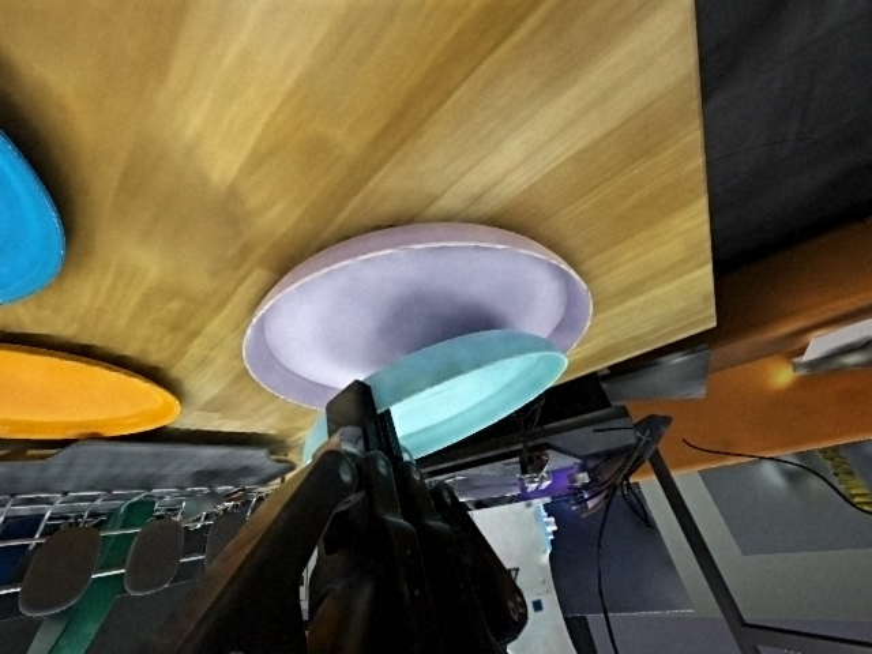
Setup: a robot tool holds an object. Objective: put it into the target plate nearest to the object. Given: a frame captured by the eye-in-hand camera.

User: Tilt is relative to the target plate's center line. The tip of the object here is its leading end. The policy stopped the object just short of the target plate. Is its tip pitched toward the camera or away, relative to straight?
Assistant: Its tip is pitched toward the camera.

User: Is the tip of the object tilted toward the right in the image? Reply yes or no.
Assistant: no

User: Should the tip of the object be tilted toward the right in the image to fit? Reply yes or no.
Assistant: yes
